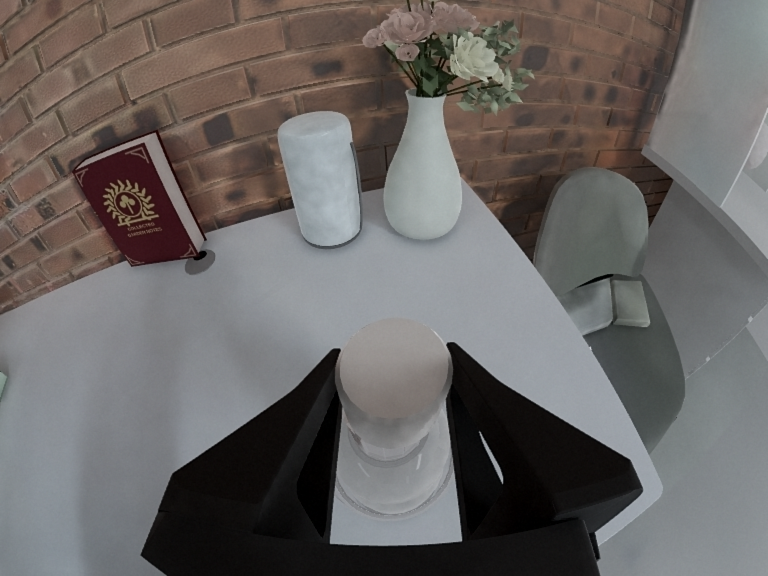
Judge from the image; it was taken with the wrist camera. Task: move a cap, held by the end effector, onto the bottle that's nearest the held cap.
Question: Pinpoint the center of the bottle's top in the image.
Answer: (386, 406)

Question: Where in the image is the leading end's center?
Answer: (393, 399)

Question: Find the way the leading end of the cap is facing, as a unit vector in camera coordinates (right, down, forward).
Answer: [0.02, 0.64, 0.77]

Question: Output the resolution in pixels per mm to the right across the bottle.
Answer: 2.7

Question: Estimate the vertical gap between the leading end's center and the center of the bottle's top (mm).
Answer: 2.3

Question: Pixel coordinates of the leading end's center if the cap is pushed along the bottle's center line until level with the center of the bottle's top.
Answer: (393, 402)

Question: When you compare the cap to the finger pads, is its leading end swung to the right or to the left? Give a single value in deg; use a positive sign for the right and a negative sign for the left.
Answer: 0

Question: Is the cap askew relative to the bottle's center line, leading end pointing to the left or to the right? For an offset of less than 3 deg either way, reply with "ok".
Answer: ok

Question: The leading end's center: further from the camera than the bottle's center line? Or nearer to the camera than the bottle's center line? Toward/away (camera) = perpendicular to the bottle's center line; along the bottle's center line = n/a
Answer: Further

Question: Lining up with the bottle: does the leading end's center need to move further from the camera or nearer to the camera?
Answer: Nearer
